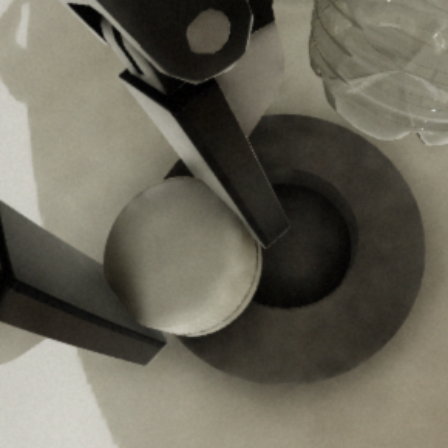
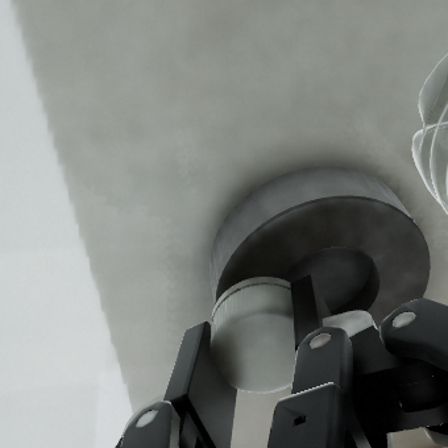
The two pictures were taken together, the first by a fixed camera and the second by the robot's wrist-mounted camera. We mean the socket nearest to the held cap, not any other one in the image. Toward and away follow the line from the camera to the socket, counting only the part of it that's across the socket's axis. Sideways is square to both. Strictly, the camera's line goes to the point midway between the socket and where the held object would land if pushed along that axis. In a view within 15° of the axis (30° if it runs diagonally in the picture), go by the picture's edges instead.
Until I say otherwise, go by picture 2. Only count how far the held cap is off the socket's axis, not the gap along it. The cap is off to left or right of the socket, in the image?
Left
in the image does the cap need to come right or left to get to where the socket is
right
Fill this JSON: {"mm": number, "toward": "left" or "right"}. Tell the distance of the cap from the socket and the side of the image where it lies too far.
{"mm": 21.5, "toward": "left"}
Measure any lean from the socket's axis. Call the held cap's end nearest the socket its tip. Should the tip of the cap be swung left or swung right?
It should be swung left.
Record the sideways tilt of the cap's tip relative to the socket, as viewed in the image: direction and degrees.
Right, 6.6°
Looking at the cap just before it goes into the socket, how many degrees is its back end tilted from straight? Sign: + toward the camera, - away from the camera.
+8.6°
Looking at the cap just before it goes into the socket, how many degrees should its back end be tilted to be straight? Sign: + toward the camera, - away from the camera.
-8.6°
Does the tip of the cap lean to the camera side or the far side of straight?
It leans to the far side, by 8.6°.
